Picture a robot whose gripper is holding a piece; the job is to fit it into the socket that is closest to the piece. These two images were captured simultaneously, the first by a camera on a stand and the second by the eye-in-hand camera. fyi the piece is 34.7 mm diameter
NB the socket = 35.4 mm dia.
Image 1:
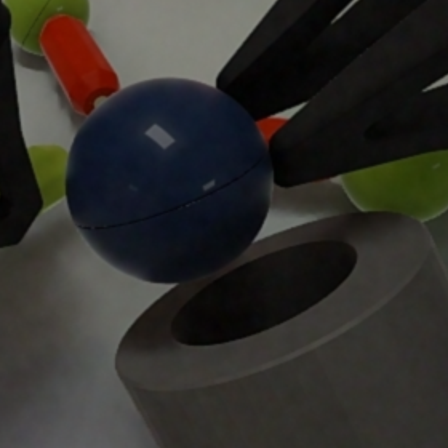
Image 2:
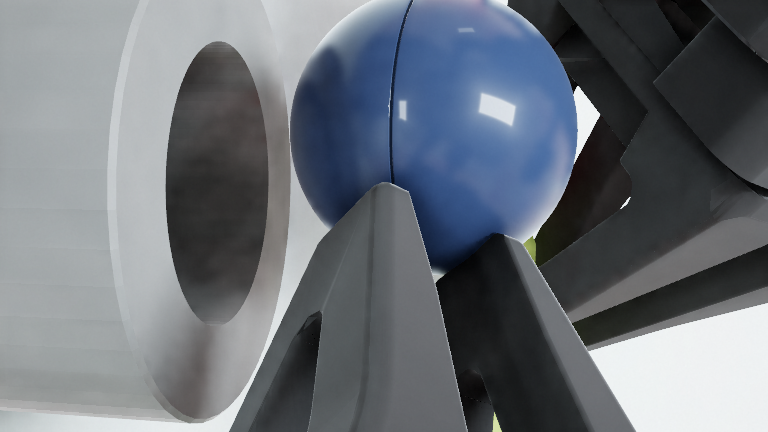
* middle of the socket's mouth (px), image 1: (260, 290)
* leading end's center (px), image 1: (202, 270)
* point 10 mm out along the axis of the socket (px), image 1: (235, 241)
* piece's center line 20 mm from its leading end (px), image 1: (161, 167)
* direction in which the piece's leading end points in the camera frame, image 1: [0.39, 0.89, 0.23]
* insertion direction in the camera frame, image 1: [0.47, 0.87, 0.14]
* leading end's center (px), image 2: (301, 132)
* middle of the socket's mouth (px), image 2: (224, 184)
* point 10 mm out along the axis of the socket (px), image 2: (301, 185)
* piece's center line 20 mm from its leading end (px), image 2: (453, 132)
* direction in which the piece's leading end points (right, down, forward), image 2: [-0.95, -0.03, 0.30]
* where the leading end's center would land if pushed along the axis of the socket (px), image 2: (236, 132)
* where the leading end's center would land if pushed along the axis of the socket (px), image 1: (224, 313)
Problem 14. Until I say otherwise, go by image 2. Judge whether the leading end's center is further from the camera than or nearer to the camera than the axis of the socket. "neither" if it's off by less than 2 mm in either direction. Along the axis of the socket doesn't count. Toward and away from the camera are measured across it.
further
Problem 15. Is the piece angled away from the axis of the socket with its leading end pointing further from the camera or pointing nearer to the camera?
further
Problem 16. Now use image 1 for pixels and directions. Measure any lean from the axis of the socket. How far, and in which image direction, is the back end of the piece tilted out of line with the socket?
5° to the right
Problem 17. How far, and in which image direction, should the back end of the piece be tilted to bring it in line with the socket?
5° to the left
